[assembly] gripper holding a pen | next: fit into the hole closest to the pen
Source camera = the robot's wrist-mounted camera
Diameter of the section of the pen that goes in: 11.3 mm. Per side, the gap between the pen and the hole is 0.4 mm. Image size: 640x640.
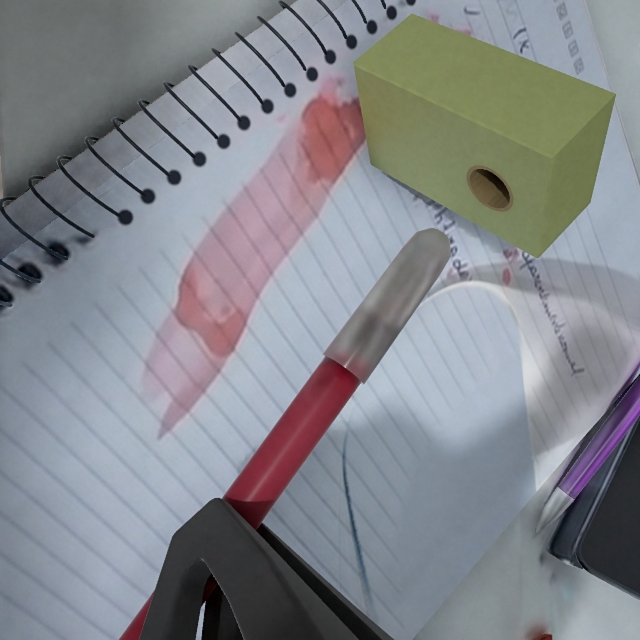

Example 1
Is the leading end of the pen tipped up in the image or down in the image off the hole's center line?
up
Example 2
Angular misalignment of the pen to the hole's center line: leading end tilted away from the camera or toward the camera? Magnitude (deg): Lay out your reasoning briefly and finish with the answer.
If it were straight, the pen would be seen about 62° from end-on
It's seen about 69° from end-on
Its back end leans 69 - 62 = 7° away from the camera, so its leading end points toward the camera
So: toward, 7°
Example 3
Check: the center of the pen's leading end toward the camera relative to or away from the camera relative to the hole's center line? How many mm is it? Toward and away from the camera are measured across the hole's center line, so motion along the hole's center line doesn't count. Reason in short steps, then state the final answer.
Leading end at (440, 233), hole at (489, 188)
Gap along the axis ≈ 18.6 mm
Pushed straight in, it lands at (488, 186)
Its miss has a component of 1.4 px toward the camera
Scale that way ≈ 2.32 px/mm
Offset = 1.4 / 2.32 = 0.6 mm
So: toward, 0.6 mm
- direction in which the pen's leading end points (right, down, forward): [0.59, -0.80, 0.15]
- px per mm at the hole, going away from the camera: 2.3
